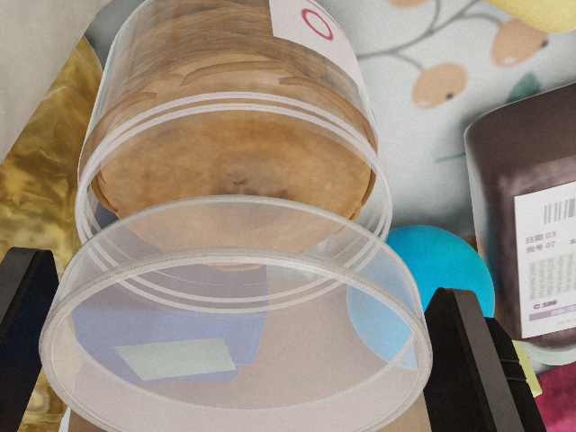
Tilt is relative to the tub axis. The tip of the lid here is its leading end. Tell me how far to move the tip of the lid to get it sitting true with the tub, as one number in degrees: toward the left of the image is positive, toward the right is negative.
4°
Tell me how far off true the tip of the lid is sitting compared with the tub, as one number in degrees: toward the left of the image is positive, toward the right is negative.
-4°
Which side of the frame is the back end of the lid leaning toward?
Left
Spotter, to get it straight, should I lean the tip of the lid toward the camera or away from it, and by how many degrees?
Toward the camera, 5°
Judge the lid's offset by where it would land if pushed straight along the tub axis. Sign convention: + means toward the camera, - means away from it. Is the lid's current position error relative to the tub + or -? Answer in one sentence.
The error is -.
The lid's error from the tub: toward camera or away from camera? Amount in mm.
Away from camera, 5.7 mm.
